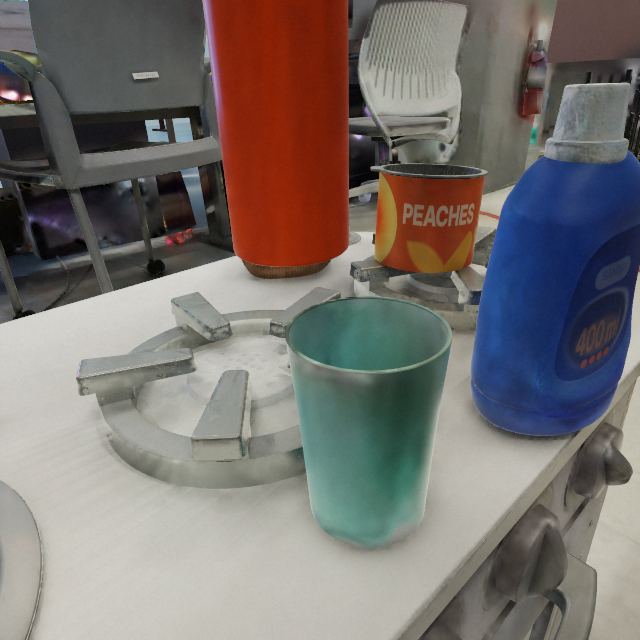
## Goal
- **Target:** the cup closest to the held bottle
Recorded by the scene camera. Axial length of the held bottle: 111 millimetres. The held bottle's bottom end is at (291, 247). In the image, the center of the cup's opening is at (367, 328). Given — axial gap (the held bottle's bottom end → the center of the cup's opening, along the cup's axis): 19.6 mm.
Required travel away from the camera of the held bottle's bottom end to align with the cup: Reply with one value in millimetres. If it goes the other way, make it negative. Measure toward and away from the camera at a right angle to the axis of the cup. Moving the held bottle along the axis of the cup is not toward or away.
-15.9

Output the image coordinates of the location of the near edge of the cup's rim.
(375, 370)

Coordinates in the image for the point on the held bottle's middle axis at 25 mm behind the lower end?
(286, 160)

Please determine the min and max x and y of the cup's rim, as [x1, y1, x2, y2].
[288, 297, 448, 370]

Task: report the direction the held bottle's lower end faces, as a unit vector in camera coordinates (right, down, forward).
[0.03, 0.89, 0.45]

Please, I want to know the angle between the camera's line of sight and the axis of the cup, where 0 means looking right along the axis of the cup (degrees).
63

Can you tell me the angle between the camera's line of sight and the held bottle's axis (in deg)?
72

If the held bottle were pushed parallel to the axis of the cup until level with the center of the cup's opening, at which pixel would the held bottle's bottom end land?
(295, 307)

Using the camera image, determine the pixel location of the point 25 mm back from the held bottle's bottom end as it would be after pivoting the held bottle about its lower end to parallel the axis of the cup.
(285, 159)
